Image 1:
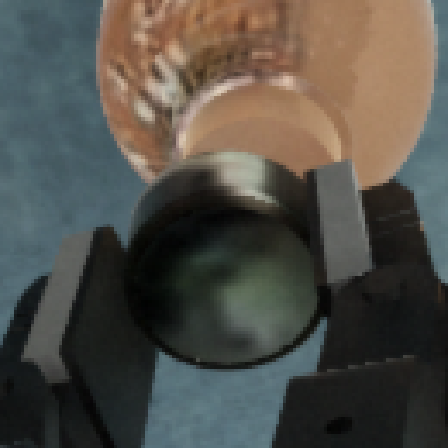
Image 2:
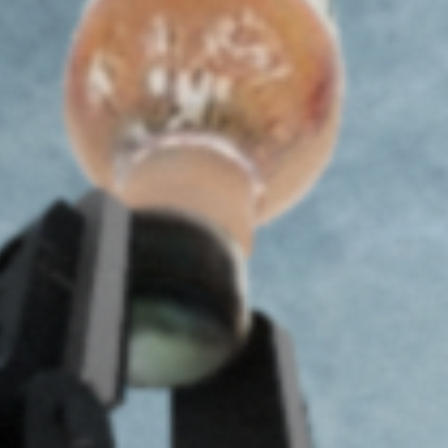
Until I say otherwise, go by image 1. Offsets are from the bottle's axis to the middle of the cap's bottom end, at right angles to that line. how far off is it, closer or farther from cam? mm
farther, 1.6 mm

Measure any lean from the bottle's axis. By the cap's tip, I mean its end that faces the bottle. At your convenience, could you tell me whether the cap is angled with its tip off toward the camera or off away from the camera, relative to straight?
Away

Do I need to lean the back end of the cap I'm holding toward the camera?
No.

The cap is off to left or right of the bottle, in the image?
Left

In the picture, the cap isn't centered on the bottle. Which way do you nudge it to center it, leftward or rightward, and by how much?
Rightward, 4.0 mm

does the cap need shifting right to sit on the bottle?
yes

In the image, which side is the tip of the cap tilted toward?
Left

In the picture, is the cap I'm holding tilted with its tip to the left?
Yes
